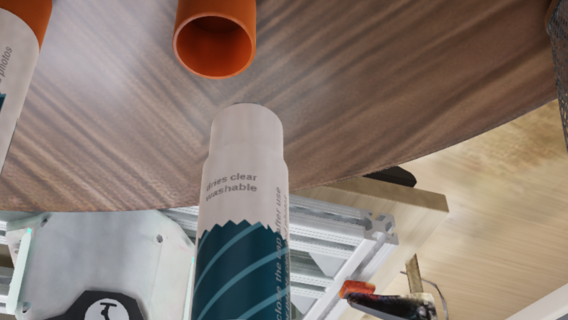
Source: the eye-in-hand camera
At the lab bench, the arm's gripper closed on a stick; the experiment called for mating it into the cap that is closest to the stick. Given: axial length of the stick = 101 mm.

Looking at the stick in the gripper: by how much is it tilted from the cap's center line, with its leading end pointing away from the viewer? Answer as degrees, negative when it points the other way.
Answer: 3.7
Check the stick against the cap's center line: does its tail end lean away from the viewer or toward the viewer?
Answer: Toward
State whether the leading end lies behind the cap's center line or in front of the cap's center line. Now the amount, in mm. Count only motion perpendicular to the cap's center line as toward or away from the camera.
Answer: 20 mm behind
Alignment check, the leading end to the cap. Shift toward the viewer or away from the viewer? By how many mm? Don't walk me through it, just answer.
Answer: 20 mm toward
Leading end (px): (247, 122)
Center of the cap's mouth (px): (214, 47)
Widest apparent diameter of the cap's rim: 77 px
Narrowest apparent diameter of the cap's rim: 60 px
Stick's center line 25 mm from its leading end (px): (245, 177)
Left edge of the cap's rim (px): (175, 45)
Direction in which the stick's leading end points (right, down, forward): [0.00, -0.77, 0.64]
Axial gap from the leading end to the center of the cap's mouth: 12 mm
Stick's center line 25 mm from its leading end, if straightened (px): (245, 181)
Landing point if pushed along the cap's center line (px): (248, 96)
